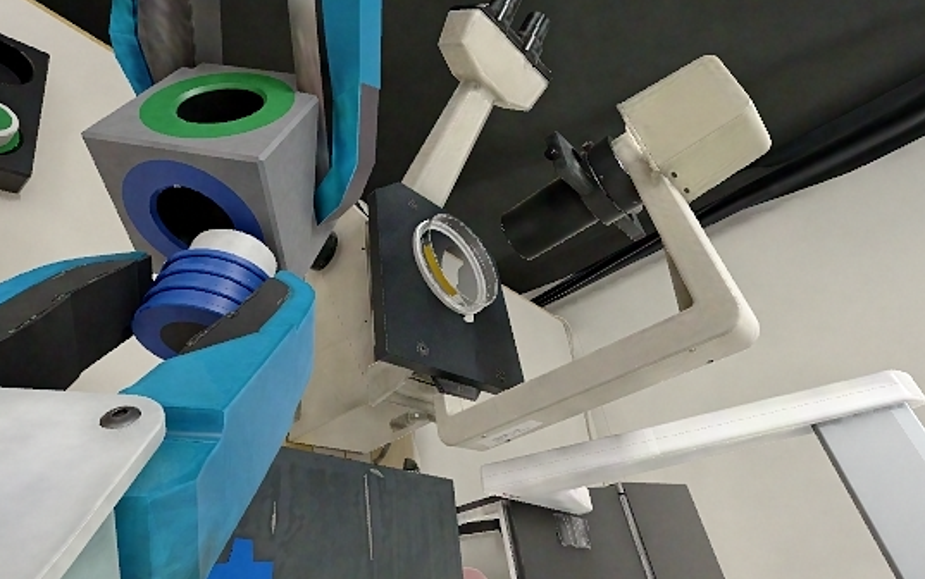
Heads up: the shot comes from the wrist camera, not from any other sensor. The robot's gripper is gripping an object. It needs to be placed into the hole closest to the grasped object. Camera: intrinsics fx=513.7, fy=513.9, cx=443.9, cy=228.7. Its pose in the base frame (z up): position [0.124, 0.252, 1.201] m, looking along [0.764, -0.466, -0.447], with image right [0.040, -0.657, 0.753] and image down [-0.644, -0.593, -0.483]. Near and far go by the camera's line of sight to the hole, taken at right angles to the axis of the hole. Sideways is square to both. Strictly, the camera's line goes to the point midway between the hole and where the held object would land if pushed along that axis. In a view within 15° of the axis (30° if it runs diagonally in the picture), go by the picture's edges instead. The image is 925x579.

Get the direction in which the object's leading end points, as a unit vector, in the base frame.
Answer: [1.00, 0.06, 0.05]

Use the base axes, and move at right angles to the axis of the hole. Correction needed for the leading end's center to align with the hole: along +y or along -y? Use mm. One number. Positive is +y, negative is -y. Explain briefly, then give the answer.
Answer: Move right ≈ -19.5 mm, along [-0.13, -0.99, 0.11]
Move farther from the camera ≈ 3.9 mm, along [0.09, -0.12, -0.99]
y: -19.5 × -0.99 + 3.9 × -0.12 = 18.8 mm
=> 18.8

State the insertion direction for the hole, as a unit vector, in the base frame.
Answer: [0.99, -0.12, 0.11]

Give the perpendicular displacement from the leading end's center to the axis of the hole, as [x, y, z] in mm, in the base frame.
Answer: [2.9, 18.8, -6.0]

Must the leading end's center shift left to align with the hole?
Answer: Yes

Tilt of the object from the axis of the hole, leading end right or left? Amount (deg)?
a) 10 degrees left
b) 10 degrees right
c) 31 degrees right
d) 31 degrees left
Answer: a

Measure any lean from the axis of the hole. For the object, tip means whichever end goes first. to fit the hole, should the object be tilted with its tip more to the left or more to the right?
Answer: right
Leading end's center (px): [235, 256]
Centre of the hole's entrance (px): [193, 224]
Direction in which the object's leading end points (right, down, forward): [0.04, -0.70, 0.71]
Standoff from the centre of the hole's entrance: 4.1 mm
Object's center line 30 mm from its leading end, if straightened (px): [191, 313]
